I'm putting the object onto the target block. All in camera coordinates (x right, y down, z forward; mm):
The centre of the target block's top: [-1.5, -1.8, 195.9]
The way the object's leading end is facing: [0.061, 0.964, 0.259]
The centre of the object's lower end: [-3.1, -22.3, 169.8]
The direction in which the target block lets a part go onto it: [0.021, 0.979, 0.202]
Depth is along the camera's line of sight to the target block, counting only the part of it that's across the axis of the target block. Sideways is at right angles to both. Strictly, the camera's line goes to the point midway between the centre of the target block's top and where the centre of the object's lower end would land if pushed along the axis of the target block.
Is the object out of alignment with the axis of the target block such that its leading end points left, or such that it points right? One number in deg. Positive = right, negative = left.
2
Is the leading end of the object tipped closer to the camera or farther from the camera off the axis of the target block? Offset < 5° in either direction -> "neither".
neither
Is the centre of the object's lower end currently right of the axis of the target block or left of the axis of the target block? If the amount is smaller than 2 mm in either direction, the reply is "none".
none
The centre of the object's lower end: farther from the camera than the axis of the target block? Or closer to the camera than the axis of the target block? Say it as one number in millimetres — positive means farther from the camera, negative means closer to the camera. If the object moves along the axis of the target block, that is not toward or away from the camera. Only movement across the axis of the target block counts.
-21.4
